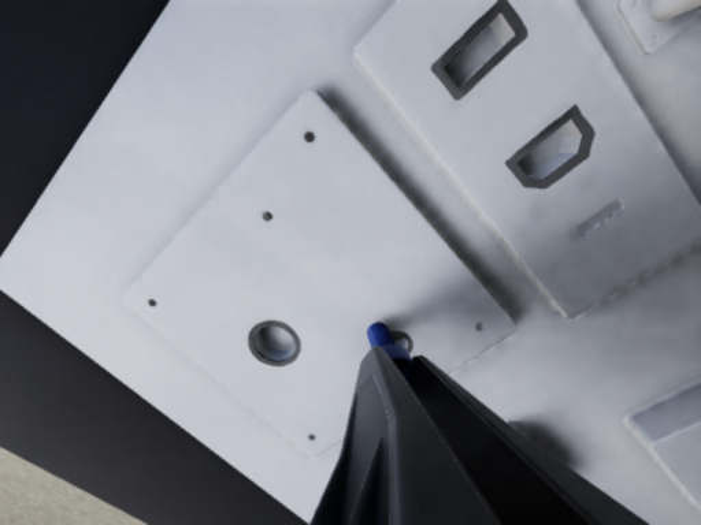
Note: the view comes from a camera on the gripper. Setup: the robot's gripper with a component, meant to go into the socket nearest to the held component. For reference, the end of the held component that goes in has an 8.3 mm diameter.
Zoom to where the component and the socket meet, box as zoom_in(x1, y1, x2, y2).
zoom_in(320, 280, 460, 420)
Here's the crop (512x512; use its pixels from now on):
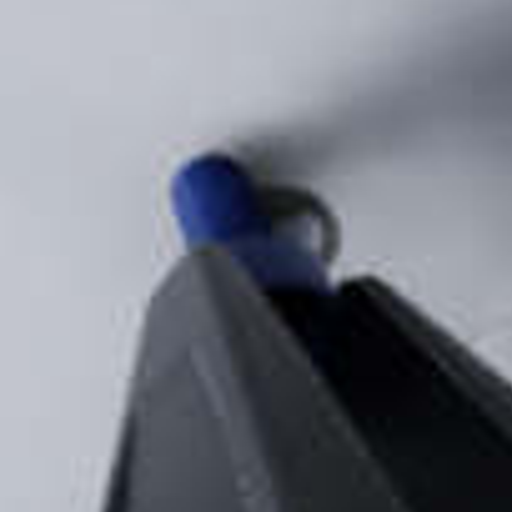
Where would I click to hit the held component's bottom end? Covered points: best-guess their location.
x=208, y=187
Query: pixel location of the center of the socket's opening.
x=280, y=238
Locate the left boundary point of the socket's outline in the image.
x=238, y=239
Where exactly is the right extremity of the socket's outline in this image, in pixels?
x=322, y=237
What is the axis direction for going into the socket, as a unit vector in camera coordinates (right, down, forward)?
[0.08, -0.35, 0.93]
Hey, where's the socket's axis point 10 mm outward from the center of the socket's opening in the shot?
x=285, y=298
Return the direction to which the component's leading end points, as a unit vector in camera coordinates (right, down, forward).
[-0.12, -0.27, 0.96]
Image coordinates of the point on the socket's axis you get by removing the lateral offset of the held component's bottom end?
x=281, y=248
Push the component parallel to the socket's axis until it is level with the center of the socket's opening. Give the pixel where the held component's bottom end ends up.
x=208, y=178
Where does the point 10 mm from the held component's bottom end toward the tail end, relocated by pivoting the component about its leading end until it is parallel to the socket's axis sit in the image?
x=208, y=244
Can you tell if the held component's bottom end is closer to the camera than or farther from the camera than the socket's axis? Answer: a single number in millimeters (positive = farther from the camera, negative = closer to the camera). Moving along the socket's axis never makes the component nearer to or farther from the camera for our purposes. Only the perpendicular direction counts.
-7.7
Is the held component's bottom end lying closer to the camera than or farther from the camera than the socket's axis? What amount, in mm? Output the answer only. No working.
7.7 mm closer
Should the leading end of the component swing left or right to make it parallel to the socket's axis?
right
